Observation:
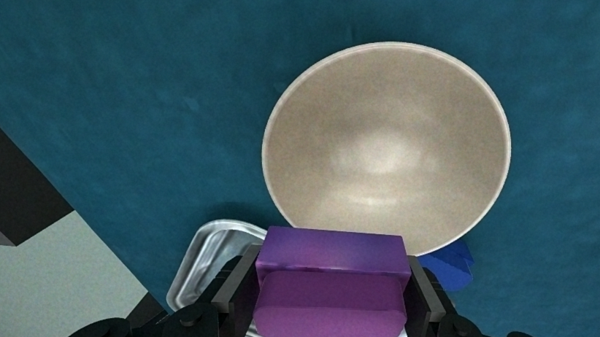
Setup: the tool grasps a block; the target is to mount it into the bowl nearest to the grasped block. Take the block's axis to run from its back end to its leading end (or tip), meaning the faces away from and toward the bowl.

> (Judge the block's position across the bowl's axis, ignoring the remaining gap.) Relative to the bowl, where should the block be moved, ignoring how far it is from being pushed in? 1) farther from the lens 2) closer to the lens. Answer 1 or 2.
2
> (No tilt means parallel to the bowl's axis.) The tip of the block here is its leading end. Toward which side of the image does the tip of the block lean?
Left
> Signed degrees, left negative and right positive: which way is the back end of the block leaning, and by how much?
+4°
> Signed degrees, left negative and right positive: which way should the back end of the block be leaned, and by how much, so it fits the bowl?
-4°
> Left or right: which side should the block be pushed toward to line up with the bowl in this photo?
right
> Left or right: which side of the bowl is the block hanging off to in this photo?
left
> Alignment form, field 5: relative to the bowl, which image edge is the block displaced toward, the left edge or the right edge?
Left edge
